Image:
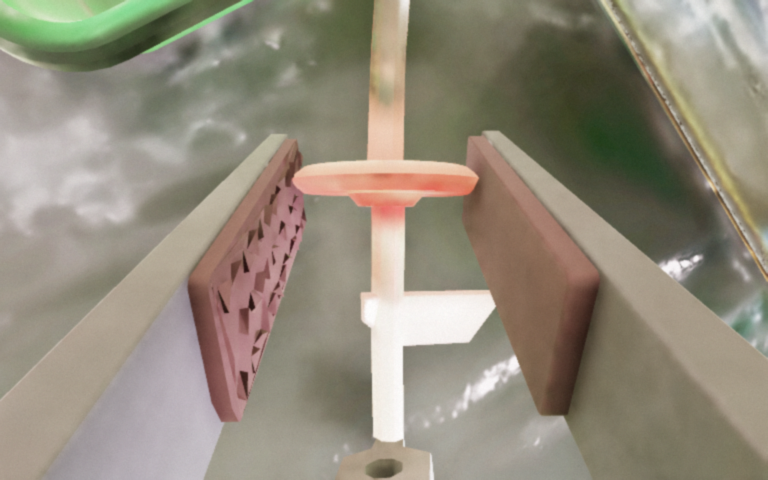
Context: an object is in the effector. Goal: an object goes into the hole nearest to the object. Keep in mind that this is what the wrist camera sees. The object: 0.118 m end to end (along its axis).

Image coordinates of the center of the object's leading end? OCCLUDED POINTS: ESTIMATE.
(388, 435)

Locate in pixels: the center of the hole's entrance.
(383, 468)

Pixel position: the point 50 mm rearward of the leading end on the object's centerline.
(390, 199)

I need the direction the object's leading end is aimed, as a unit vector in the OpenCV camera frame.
[-0.01, 1.00, 0.06]

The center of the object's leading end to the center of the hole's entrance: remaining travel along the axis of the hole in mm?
6.9 mm

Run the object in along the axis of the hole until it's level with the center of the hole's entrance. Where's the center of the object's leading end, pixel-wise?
(391, 467)

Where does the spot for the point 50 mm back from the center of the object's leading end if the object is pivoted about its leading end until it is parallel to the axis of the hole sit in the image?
(362, 201)

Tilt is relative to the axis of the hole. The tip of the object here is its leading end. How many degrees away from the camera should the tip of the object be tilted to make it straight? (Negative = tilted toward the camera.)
-4°

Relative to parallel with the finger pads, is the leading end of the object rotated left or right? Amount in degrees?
left, 1 deg

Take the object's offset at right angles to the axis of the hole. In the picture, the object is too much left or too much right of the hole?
Too much right

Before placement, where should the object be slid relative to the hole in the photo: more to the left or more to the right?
It should be slid more to the left.

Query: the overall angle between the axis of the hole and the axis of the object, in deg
7 deg
